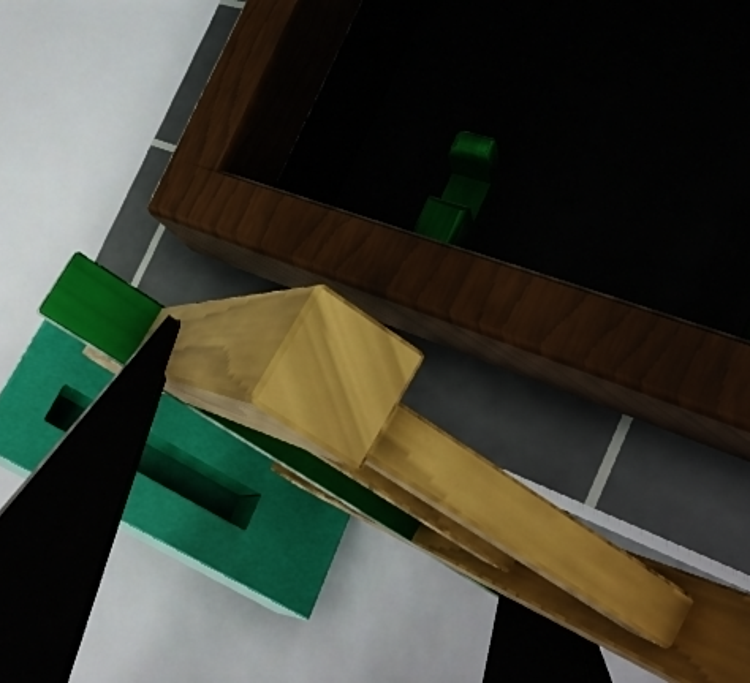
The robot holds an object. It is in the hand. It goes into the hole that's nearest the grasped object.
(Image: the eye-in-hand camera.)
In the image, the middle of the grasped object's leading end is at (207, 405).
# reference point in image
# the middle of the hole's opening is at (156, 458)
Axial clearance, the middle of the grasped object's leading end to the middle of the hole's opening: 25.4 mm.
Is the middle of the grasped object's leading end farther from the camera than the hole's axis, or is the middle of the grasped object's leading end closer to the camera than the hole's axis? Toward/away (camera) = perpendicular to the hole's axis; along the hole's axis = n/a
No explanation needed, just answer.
farther
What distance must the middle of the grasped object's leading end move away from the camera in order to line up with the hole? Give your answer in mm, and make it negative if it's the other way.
-3.1
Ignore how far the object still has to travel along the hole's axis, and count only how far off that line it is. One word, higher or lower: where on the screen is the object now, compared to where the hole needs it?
higher
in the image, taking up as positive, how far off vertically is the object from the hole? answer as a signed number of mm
+6.2 mm
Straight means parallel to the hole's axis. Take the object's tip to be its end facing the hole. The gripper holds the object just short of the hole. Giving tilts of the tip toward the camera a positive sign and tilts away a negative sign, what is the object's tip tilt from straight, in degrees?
-9°
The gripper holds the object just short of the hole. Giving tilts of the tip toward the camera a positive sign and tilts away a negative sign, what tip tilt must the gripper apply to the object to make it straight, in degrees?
+9°
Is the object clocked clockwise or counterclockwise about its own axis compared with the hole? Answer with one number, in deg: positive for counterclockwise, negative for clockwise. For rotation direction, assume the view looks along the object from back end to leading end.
-1
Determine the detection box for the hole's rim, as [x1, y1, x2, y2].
[43, 383, 261, 531]
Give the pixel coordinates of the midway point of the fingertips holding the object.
(370, 444)
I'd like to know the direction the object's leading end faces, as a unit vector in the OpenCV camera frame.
[-0.25, -0.01, 0.97]
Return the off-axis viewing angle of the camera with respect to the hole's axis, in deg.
17
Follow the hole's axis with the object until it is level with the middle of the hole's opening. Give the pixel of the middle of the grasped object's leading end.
(162, 422)
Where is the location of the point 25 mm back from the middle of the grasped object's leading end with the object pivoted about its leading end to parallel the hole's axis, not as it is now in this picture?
(271, 380)
